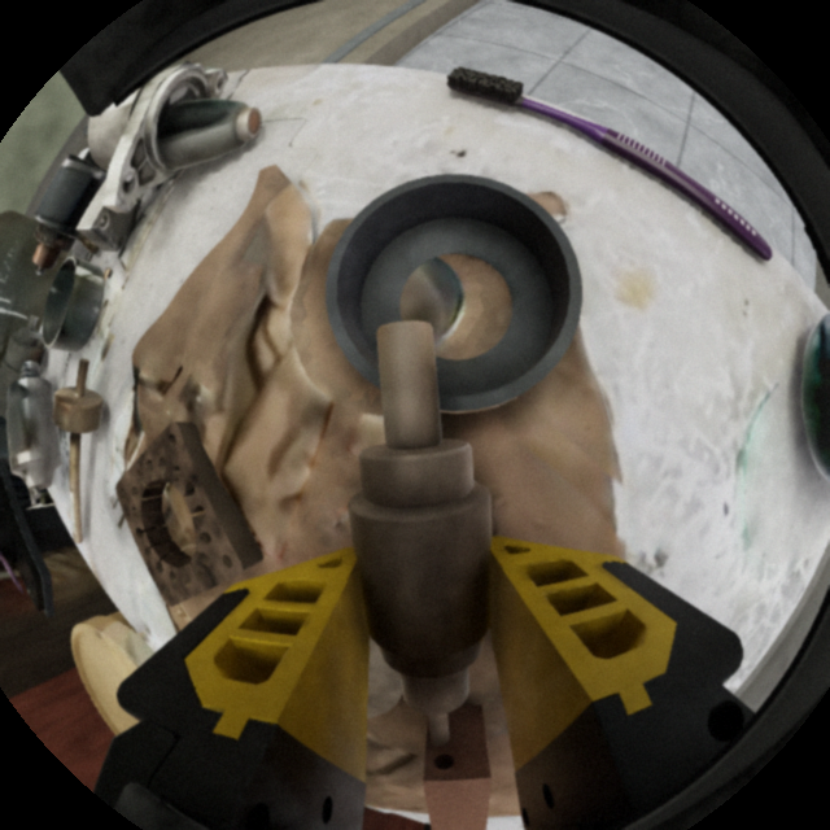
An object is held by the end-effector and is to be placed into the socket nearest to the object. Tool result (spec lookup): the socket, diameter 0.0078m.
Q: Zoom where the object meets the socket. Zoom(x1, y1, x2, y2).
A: zoom(380, 680, 510, 810)
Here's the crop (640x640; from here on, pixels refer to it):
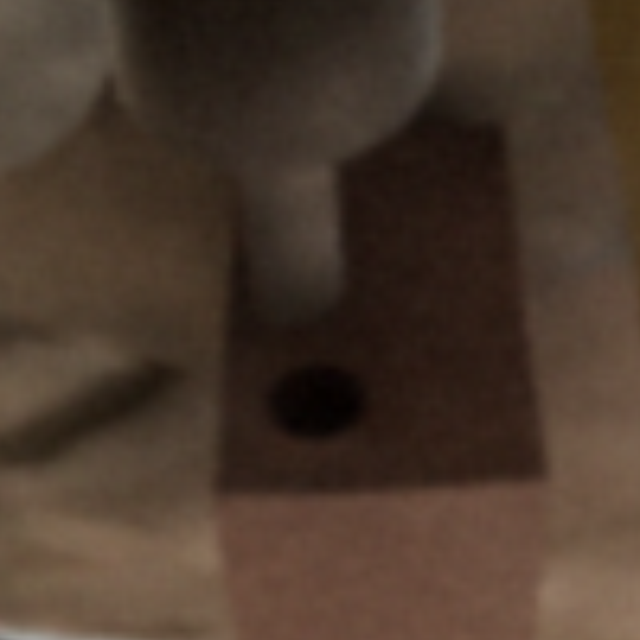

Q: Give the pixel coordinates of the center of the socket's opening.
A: (317, 401)

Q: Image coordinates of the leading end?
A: (297, 294)

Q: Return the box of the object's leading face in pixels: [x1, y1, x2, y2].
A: [253, 262, 342, 327]

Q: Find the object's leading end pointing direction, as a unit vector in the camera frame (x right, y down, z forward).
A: [0.08, 1.00, 0.05]

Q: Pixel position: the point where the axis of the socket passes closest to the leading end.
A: (316, 391)

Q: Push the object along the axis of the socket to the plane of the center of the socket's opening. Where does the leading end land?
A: (298, 305)

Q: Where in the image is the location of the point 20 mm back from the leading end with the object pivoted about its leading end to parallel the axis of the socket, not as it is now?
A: (283, 144)

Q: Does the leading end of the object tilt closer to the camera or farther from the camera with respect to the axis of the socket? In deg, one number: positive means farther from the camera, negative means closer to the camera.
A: 5

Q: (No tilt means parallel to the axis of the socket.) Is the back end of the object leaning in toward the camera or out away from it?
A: toward

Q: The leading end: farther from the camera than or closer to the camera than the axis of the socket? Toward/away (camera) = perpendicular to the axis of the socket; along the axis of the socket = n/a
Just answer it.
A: farther
